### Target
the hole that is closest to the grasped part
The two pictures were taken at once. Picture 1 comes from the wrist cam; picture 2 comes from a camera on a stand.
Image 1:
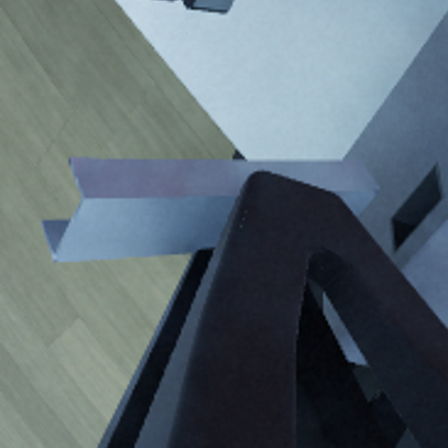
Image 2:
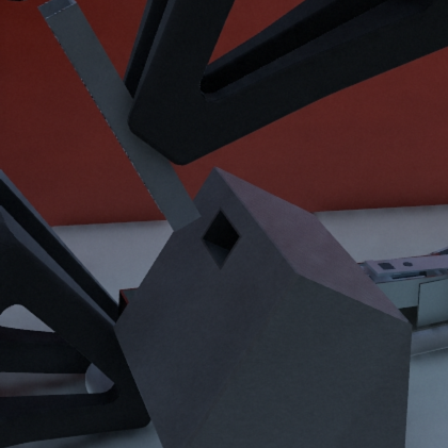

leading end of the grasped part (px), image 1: (349, 200)
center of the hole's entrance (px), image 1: (415, 209)
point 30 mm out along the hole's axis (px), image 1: (256, 148)
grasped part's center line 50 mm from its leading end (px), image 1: (68, 211)
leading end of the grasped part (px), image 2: (180, 214)
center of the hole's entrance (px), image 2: (220, 237)
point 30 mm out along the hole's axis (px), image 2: (100, 184)
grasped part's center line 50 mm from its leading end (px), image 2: (59, 9)
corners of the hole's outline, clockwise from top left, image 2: (220, 209), (239, 236), (220, 266), (202, 238)
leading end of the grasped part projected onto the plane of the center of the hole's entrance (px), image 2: (226, 234)
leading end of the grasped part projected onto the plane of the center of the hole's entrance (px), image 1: (410, 222)

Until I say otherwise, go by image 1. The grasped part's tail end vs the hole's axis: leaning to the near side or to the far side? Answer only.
near side

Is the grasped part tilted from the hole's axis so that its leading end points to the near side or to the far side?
far side

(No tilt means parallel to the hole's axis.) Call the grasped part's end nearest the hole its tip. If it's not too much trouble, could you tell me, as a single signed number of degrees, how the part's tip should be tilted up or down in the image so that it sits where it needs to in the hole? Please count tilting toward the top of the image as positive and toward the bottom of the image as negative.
-16°

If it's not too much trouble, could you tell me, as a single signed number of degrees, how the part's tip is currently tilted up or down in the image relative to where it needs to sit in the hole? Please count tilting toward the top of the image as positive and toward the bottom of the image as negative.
+16°

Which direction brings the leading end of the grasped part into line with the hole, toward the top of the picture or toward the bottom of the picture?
up

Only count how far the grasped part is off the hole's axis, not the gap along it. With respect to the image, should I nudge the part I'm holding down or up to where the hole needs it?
up

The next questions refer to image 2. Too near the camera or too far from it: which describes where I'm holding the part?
Too near the camera.

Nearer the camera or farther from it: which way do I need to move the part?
Farther from it.
